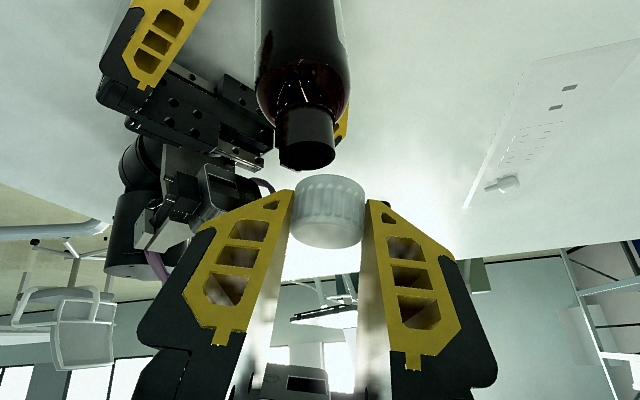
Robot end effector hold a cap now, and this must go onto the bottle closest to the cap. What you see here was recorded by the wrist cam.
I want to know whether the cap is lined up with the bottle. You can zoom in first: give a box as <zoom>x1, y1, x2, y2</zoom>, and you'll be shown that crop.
<zoom>270, 100, 420, 250</zoom>
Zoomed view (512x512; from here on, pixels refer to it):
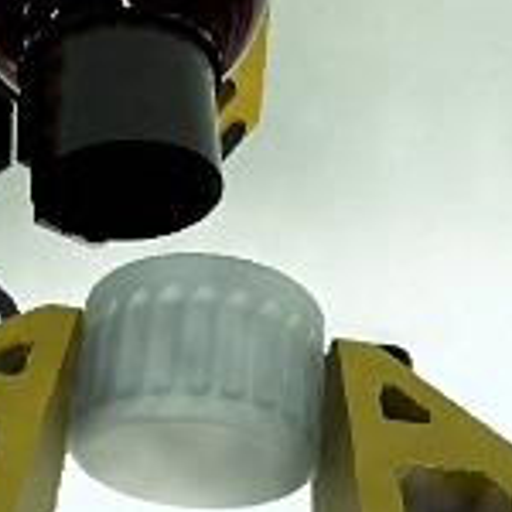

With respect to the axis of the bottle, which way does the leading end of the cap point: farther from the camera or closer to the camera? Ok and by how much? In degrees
farther, 7 degrees

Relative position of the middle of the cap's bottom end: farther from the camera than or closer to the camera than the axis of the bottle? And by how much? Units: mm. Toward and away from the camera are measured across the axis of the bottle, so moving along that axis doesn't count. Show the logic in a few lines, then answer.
Leading end at (204,320), bottle at (127,194)
Gap along the axis ≈ 20.0 mm
Pushed straight on, it lands at (191,182)
Its miss has a component of 7.3 px closer to the camera
Scale that way ≈ 4.02 px/mm
Offset = 7.3 / 4.02 = 1.8 mm
=> closer, 1.8 mm

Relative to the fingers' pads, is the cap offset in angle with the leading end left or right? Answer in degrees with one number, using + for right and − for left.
-1

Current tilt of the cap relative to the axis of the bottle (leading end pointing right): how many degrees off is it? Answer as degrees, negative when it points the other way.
9
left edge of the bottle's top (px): (30,201)
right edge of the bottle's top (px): (225,187)
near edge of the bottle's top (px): (120,139)
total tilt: 11 degrees
